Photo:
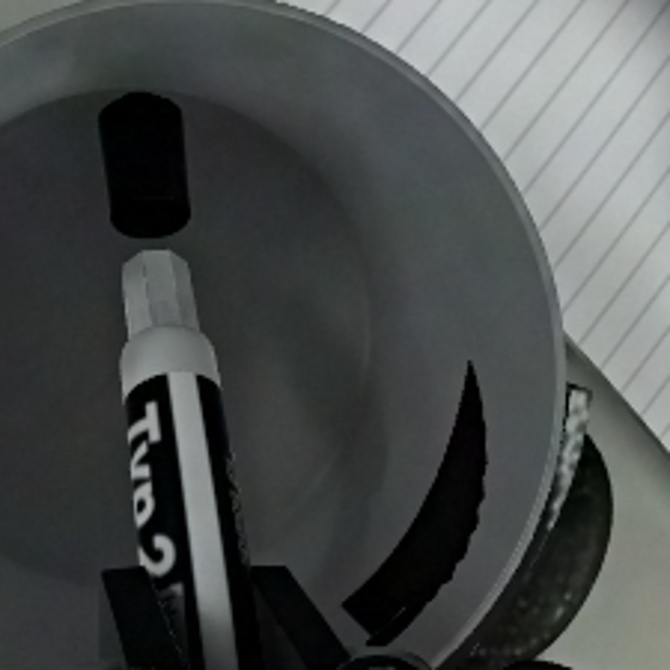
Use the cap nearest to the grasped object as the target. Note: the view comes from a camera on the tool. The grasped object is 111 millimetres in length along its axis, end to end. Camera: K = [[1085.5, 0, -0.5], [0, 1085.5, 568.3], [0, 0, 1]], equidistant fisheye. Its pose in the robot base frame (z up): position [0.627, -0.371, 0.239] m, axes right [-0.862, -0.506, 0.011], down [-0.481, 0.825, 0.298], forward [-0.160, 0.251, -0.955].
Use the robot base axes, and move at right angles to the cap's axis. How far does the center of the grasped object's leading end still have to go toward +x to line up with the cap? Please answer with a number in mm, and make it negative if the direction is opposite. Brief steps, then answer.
Move to the right ≈ 0.5 mm, along [-0.79, -0.60, 0.15]
Move further from the camera ≈ 3.7 mm, along [-0.43, 0.35, -0.83]
x: 0.5 × -0.79 + 3.7 × -0.43 = -2.0 mm
Answer: -2.0
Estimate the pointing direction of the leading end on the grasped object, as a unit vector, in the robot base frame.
[0.37, -0.60, -0.71]
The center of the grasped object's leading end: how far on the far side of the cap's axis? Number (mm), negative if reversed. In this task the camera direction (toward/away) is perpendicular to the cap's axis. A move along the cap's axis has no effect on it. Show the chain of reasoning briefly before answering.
Leading end at (154, 272), cap at (151, 218)
Gap along the axis ≈ 14.6 mm
Pushed straight in, it lands at (147, 208)
Its miss has a component of 10.3 px nearer to the camera
Scale that way ≈ 2.77 px/mm
Offset = 10.3 / 2.77 = 3.7 mm
Answer: -3.7
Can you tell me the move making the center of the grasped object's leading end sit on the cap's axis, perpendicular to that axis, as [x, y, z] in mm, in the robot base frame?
[-1.9, 1.1, -3.0]
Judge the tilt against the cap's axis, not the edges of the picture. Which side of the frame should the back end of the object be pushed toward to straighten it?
Left
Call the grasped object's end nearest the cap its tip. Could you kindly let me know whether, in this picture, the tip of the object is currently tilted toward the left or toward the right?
The tip is tilted toward the left.
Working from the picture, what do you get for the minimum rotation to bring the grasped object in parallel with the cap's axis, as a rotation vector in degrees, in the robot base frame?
[-11, -7, 0]
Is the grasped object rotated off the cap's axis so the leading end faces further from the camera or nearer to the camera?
further
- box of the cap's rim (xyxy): [117, 200, 184, 236]
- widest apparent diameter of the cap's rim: 67 px
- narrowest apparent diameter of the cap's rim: 36 px
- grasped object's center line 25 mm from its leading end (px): (170, 377)
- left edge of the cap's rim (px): (117, 221)
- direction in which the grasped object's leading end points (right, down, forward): [-0.03, -0.88, 0.46]
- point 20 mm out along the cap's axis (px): (160, 307)
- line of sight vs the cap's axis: 57°
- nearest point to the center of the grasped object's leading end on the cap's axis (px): (157, 282)
